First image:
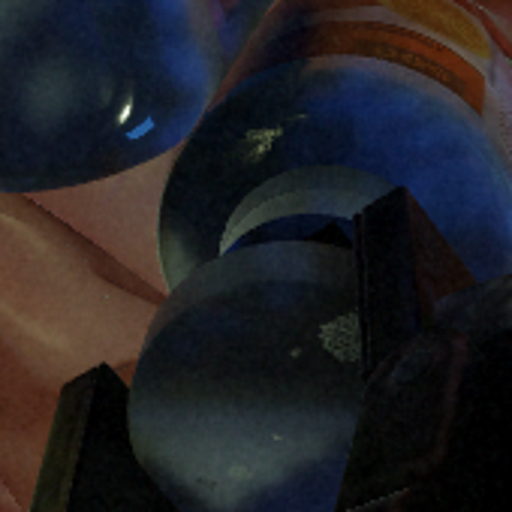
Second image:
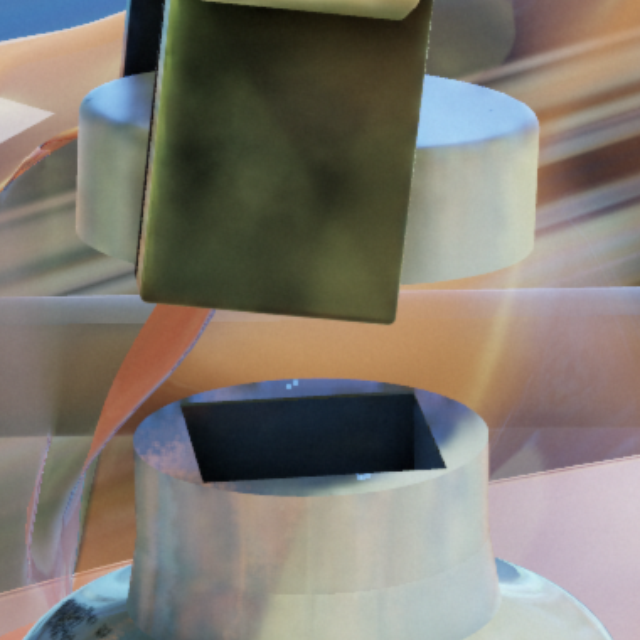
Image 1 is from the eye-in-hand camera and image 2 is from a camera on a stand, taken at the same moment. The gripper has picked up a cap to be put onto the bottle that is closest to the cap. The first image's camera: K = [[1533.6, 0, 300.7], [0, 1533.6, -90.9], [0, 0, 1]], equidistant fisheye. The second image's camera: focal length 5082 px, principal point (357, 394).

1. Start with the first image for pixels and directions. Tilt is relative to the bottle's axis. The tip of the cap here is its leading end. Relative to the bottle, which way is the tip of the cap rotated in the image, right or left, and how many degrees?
Left, 5 degrees

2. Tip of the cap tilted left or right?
Left
